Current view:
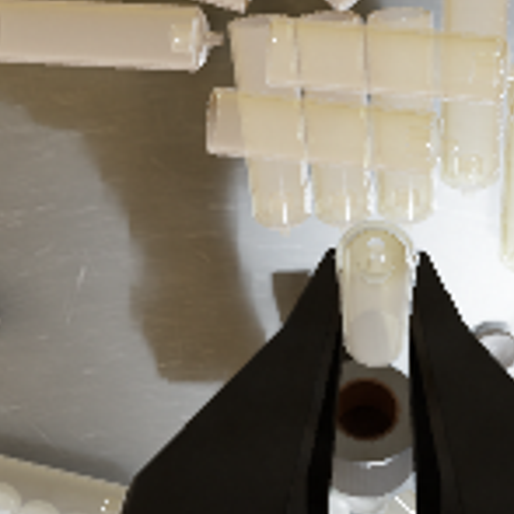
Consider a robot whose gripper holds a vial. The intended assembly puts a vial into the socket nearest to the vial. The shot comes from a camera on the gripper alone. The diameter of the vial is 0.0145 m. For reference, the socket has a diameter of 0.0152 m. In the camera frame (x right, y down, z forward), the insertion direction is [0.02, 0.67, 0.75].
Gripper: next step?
Swing the vial's tail end 15.5 degrees away from the camera, pivoting on its leading end. Shift the vial 1.7 mm left and 6.7 mm towards the camera. Then push it straight in.
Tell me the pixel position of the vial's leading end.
(375, 335)
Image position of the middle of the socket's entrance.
(365, 408)
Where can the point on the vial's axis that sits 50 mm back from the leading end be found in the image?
(376, 252)
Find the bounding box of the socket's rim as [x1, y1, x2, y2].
[334, 381, 397, 437]
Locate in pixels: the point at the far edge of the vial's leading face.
(376, 305)
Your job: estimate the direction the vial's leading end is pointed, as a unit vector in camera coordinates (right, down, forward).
[0.04, 0.44, 0.90]
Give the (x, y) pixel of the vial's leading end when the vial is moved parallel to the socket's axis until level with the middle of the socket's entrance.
(373, 384)
